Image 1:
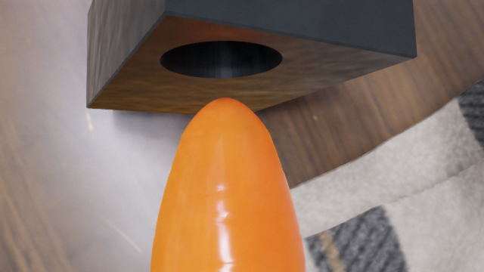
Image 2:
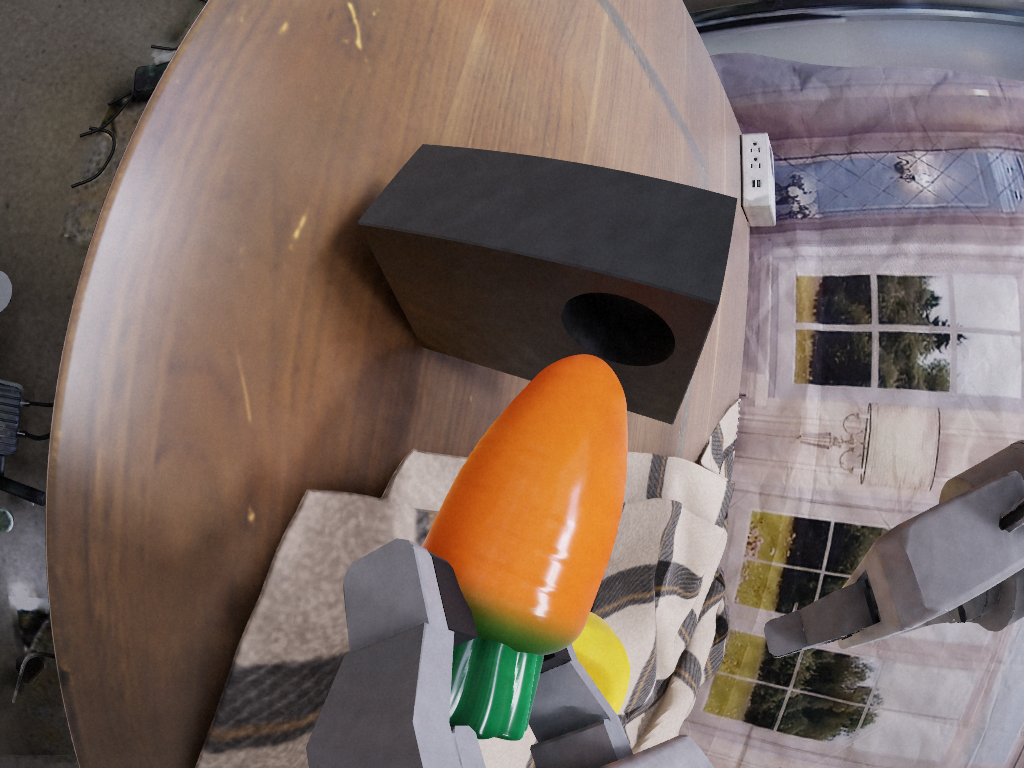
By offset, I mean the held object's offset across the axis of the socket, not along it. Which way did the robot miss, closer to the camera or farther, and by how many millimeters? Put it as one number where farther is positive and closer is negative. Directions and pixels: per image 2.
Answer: +3.0 mm
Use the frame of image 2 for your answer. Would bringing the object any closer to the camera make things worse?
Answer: No
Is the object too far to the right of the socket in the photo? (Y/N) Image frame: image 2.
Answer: N
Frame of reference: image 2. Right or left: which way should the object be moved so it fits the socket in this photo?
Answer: right
